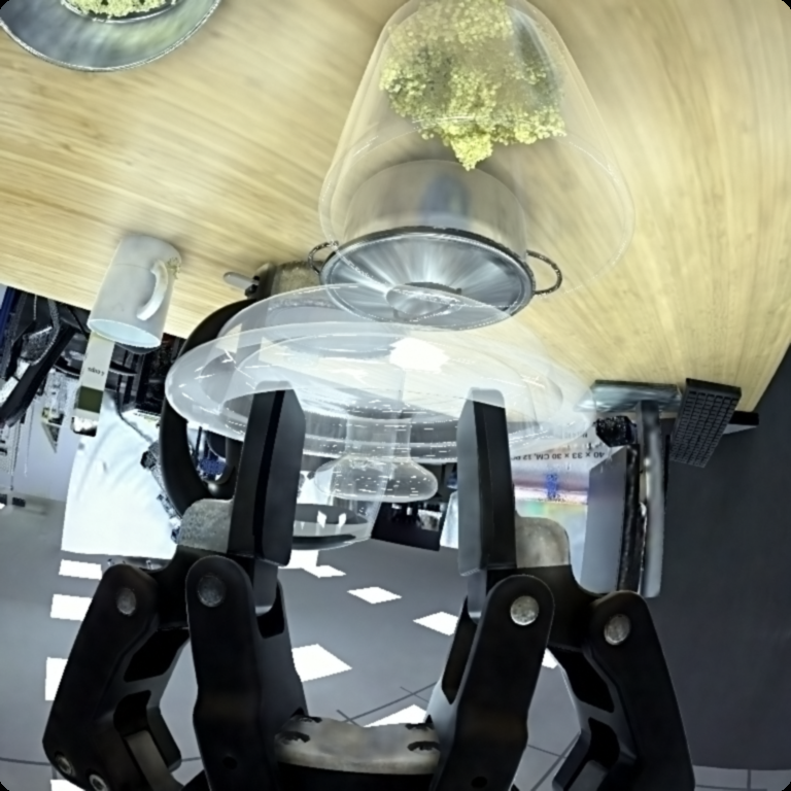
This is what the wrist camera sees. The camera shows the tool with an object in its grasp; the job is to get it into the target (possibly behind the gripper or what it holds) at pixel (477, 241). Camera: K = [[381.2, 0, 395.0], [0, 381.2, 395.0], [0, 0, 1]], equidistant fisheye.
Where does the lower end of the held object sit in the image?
(382,369)
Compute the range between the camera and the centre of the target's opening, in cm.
10.7 cm
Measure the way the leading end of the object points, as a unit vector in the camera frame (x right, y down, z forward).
[0.05, -0.96, 0.29]
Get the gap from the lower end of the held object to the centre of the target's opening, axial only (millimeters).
39 mm
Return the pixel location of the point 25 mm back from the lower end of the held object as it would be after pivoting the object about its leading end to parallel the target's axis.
(370,479)
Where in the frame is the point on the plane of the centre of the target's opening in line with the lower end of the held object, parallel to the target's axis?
(399,230)
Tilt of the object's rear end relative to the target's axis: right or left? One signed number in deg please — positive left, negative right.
-3
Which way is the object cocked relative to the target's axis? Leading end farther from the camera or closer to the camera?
farther
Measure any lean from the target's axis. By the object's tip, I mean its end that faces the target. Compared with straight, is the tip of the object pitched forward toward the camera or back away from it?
The tip is pitched back away from the camera.
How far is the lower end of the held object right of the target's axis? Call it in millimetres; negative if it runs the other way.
-21
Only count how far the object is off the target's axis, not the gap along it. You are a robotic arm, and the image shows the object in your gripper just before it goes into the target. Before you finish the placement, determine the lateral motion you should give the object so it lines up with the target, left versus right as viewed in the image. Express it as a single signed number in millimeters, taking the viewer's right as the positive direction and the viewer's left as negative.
+21 mm
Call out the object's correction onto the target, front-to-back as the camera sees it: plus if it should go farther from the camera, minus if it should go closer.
+2 mm
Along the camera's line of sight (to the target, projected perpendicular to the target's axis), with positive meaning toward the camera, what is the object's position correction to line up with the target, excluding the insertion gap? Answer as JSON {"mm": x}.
{"mm": -2}
